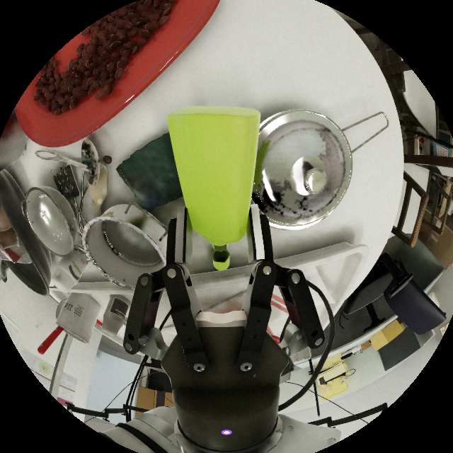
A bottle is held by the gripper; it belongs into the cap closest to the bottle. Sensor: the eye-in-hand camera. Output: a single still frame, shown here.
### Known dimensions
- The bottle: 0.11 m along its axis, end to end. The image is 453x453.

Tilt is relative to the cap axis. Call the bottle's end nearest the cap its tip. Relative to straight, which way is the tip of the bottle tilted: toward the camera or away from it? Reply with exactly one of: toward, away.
away
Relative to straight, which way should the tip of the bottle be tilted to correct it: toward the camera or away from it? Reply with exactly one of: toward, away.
toward
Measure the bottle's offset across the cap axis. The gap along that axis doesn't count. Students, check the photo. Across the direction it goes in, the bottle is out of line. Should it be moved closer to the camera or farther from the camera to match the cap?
Farther
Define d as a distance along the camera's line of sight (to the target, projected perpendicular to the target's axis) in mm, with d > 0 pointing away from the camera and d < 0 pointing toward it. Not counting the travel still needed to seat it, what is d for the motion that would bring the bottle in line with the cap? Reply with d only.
8.7
